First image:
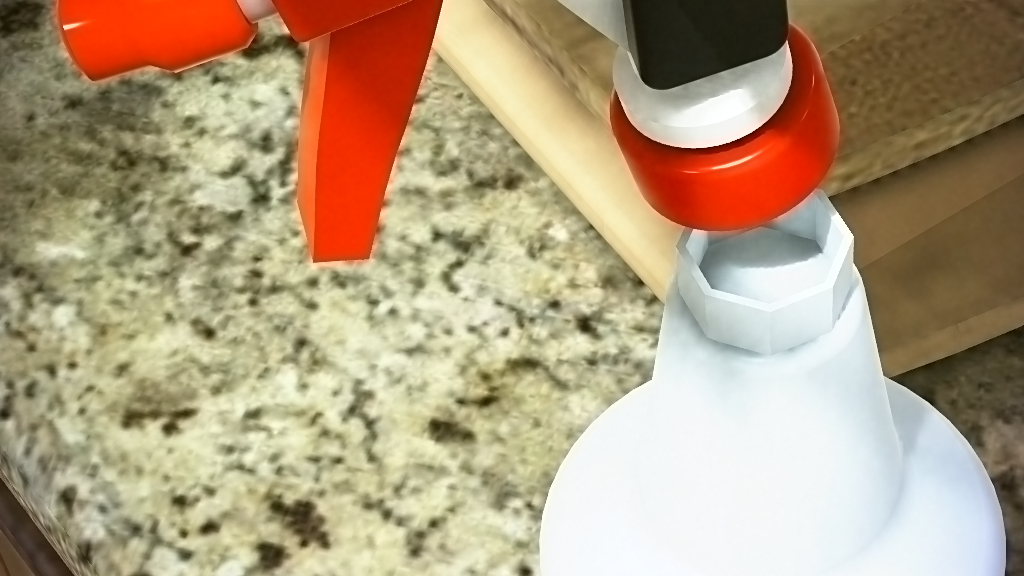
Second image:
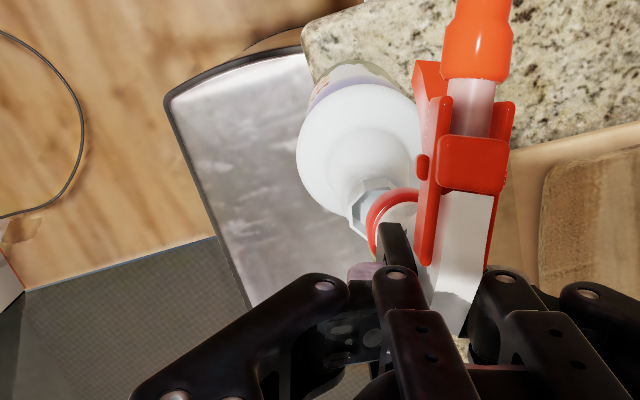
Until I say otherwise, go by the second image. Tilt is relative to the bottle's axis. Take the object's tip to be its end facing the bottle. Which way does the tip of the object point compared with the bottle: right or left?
Left
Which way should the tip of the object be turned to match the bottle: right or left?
Right
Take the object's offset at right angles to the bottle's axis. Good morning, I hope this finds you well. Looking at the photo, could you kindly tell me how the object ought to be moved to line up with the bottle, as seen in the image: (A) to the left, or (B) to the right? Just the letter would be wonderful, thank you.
A
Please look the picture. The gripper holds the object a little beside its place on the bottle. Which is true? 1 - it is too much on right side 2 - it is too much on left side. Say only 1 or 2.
1
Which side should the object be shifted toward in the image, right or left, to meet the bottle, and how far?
Left, 9.8 mm
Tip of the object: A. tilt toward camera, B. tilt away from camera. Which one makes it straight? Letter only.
A
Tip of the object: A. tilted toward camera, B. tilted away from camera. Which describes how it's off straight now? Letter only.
B
